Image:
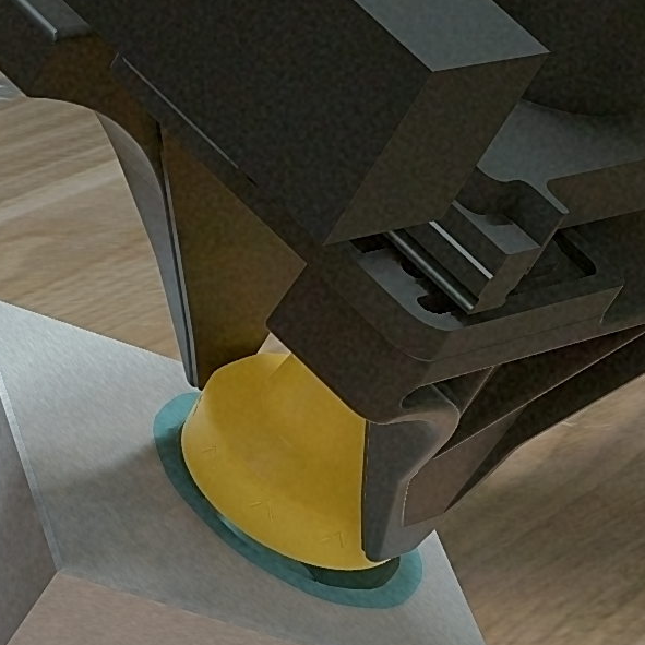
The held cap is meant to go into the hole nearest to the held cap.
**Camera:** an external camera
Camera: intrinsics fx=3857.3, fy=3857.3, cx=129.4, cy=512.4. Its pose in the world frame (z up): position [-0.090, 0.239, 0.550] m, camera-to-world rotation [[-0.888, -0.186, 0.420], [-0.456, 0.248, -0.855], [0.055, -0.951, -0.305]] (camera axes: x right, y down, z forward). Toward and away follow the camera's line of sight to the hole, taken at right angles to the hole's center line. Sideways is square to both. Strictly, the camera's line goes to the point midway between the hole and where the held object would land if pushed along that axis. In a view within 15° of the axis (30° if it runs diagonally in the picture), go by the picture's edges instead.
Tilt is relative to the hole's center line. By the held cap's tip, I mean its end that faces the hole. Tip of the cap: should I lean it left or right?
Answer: Left.
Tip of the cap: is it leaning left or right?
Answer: Right.
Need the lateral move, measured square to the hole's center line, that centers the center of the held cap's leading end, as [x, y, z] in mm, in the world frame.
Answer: [-0.7, -0.3, -0.4]
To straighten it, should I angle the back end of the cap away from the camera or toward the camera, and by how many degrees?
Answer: Away from the camera, 7.1 degrees
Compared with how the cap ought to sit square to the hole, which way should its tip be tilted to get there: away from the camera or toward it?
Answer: Toward it
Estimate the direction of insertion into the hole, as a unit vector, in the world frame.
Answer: [0.51, 0.00, -0.86]
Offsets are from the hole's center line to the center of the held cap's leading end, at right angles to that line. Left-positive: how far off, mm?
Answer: 0.8 mm
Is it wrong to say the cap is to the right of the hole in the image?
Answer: Yes
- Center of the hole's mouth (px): x=289, y=498
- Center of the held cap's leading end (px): x=295, y=481
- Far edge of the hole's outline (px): x=322, y=451
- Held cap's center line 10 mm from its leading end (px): x=321, y=436
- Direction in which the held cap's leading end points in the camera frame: [-0.40, 0.71, 0.58]
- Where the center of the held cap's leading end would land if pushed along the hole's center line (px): x=284, y=495
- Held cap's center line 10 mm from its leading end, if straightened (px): x=327, y=435
